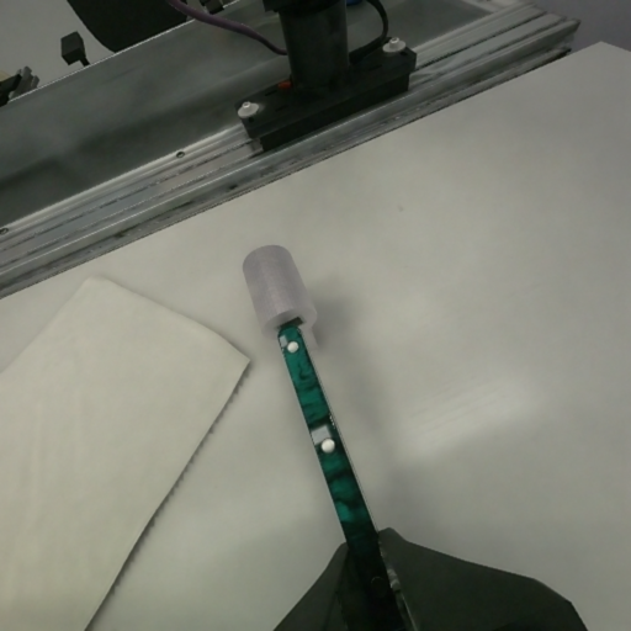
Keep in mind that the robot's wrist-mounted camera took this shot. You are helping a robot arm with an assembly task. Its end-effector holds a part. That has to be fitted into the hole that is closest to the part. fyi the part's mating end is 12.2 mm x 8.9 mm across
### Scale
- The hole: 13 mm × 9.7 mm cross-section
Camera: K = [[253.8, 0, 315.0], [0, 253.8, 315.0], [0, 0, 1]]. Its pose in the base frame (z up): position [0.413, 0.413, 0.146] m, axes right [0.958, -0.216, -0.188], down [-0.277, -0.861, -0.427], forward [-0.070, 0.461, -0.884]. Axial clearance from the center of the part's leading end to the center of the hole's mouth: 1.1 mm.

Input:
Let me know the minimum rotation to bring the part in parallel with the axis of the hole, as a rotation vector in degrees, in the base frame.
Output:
[-5, -1, 1]
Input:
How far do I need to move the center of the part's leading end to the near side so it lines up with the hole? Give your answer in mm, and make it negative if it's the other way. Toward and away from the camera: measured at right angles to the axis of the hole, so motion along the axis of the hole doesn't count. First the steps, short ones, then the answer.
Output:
Leading end at (287, 328), hole at (290, 325)
Gap along the axis ≈ 1.1 mm
Pushed straight in, it lands at (287, 326)
Its miss has a component of 0.1 px to the near side
Scale that way ≈ 0.89 px/mm
Offset = 0.1 / 0.89 = 0.1 mm
Answer: -0.1
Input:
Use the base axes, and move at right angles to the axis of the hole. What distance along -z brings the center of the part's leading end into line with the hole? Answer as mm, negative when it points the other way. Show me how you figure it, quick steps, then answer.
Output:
Move right ≈ 1.8 mm, along [0.98, 0.15, -0.13]
Move to the far side ≈ 0.1 mm, along [-0.13, -0.02, -0.99]
z: 1.8 × -0.13 + 0.1 × -0.99 = -0.3 mm
Answer: 0.3
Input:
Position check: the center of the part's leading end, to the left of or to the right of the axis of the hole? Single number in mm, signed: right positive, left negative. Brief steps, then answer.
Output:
Leading end at (287, 328), hole at (290, 325)
Gap along the axis ≈ 1.1 mm
Pushed straight in, it lands at (287, 326)
Its miss has a component of 3.4 px left
Scale that way ≈ 1.92 px/mm
Offset = 3.4 / 1.92 = 1.8 mm
Answer: -1.8
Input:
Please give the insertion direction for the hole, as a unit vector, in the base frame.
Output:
[-0.15, 0.99, 0.00]
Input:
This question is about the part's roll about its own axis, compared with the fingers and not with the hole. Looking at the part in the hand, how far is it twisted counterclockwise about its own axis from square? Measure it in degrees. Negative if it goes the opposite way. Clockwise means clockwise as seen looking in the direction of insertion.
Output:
5
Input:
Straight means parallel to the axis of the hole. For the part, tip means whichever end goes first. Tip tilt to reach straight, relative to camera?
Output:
5° away from the camera.
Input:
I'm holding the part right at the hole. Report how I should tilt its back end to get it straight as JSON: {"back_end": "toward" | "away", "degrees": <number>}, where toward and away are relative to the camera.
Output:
{"back_end": "toward", "degrees": 5}
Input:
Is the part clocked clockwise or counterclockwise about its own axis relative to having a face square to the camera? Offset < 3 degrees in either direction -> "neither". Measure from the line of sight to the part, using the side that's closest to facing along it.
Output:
counterclockwise
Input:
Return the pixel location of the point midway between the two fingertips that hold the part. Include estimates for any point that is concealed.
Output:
(382, 583)
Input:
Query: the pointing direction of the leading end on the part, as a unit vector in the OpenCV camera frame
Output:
[-0.36, -0.85, 0.39]
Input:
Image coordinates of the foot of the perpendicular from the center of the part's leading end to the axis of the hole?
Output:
(291, 326)
